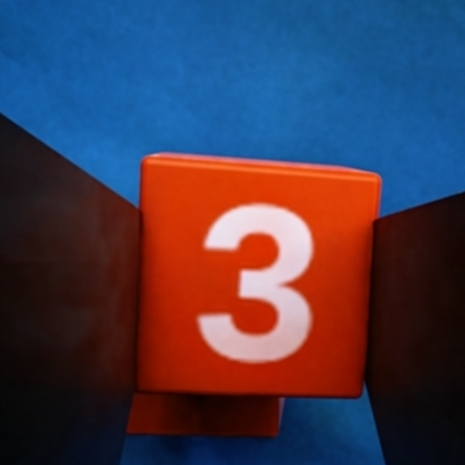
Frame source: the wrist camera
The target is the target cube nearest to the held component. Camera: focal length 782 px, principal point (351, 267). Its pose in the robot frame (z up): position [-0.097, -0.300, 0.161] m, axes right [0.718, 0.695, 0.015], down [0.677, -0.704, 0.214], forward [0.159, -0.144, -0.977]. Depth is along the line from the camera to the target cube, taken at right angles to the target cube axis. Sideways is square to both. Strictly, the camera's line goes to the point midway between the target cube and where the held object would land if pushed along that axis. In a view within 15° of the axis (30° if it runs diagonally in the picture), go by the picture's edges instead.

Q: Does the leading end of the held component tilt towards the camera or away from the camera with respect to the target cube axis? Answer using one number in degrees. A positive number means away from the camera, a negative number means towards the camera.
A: +7
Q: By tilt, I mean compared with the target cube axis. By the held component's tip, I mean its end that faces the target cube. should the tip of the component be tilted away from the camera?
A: no
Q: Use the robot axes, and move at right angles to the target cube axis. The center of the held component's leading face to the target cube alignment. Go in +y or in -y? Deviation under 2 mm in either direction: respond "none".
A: -y
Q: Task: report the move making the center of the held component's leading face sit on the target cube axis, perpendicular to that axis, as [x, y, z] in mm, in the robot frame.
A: [6.0, -21.4, 0.0]
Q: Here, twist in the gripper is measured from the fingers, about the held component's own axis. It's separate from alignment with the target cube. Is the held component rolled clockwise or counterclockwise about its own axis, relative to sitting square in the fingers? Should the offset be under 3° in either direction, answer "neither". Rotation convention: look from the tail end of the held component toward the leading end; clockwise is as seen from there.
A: neither
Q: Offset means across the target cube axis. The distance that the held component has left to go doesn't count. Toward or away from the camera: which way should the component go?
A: Away from the camera
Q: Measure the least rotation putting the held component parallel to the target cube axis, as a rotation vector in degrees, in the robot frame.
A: [8, -4, 0]
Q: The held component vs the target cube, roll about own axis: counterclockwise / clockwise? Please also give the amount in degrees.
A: Clockwise, 3°
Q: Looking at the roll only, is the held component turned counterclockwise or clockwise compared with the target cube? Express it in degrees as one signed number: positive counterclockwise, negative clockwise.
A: -3
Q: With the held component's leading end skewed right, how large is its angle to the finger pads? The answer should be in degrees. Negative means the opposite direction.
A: 0
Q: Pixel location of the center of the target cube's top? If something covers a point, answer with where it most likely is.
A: (192, 357)
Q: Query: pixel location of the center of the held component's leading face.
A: (247, 251)
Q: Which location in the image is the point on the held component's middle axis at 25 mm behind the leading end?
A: (255, 278)
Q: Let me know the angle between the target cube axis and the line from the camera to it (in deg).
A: 22°
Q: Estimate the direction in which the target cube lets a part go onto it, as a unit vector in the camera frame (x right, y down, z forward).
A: [-0.01, -0.21, 0.98]
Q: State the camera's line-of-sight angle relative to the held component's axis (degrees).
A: 8°
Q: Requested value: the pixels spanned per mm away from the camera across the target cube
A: 5.5
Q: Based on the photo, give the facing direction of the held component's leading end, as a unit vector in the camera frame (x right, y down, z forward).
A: [-0.17, -0.16, 0.97]
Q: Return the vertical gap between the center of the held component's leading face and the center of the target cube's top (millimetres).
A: 4.4 mm
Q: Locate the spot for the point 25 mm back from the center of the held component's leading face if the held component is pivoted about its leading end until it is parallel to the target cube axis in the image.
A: (225, 288)
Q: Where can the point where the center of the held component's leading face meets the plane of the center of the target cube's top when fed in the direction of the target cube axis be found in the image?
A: (250, 246)
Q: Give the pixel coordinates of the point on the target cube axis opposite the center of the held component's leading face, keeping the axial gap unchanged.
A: (188, 366)
